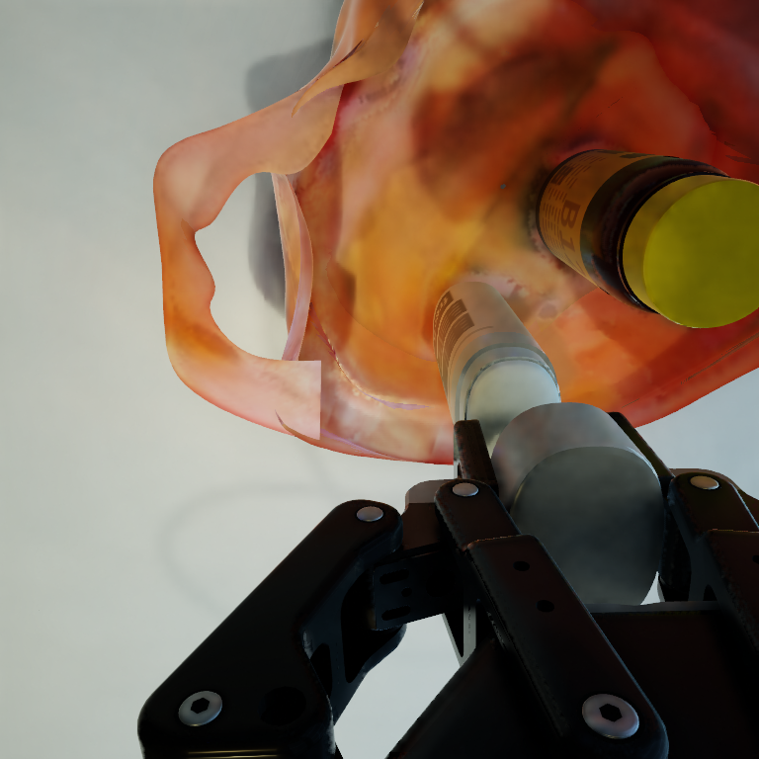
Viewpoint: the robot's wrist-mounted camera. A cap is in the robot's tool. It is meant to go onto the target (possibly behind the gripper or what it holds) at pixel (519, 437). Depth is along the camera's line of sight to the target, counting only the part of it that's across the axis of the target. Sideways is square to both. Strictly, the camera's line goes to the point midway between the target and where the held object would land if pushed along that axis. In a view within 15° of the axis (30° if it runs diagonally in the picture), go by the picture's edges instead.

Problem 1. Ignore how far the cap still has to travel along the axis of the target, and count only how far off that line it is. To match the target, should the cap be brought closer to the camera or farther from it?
Farther

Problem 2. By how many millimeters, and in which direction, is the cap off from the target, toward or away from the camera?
3.1 mm toward the camera

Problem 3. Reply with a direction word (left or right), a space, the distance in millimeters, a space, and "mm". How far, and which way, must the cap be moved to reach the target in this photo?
left 2.3 mm

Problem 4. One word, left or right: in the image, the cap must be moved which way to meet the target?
left

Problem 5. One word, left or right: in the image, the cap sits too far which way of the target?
right
